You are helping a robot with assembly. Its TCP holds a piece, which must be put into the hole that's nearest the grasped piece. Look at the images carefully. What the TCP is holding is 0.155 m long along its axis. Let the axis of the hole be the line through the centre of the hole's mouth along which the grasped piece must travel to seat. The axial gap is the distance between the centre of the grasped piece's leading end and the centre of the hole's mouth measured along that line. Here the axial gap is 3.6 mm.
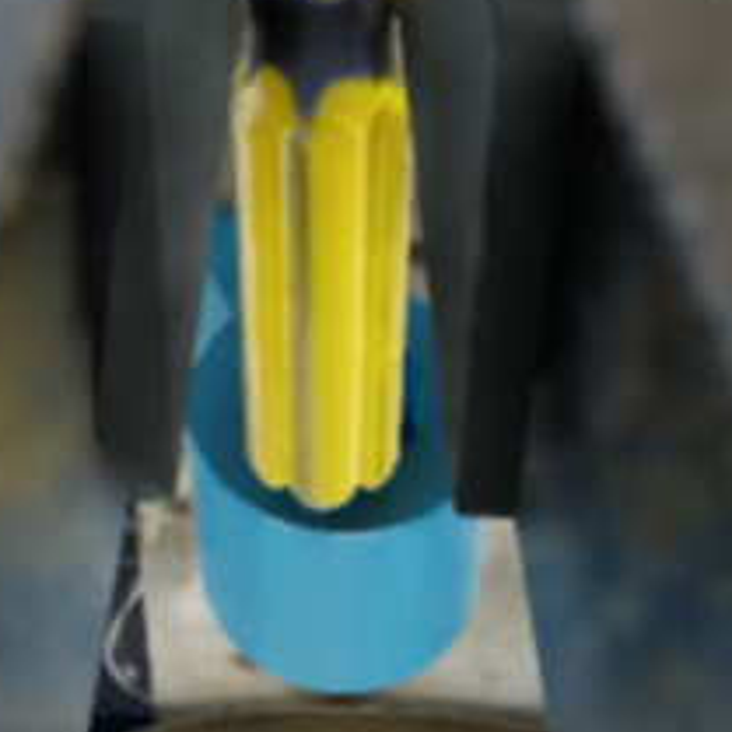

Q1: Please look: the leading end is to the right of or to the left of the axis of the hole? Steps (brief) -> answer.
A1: Leading end at (322, 451), hole at (341, 392)
Gap along the axis ≈ 3.6 mm
Pushed straight in, it lands at (322, 472)
Its miss has a component of 18.2 px to the left
Scale that way ≈ 8.65 px/mm
Offset = 18.2 / 8.65 = 2.1 mm
Final answer: Left

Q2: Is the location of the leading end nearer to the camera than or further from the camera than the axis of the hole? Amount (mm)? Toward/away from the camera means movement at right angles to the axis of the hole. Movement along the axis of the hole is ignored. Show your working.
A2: Leading end at (322, 451), hole at (341, 392)
Gap along the axis ≈ 3.6 mm
Pushed straight in, it lands at (322, 472)
Its miss has a component of 80.3 px nearer to the camera
Scale that way ≈ 7.32 px/mm
Offset = 80.3 / 7.32 = 11.0 mm
Final answer: 11.0 mm nearer

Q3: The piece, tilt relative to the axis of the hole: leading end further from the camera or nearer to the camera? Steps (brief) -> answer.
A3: Leading end at (322, 451)
50 mm back along its center line: (320, 63)
If it were straight, that would be at (323, 77)
The difference has a component of 15.3 px further from the camera
At about 6.43 px/mm, that's 15.3 / 6.43 = 2.4 mm
Its rear end leans asin(2.4 / 50) = 3° that way, so its leading end points nearer to the camera
Final answer: Nearer

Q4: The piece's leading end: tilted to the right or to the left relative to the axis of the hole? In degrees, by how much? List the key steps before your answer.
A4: Leading end at (322, 451)
50 mm back along its center line: (320, 63)
If it were straight, that would be at (323, 77)
The difference has a component of 2.8 px to the left
At about 11.25 px/mm, that's 2.8 / 11.25 = 0.2 mm
Its rear end leans asin(0.2 / 50) = 0° that way
Final answer: 0°
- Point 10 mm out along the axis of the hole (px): (341, 333)
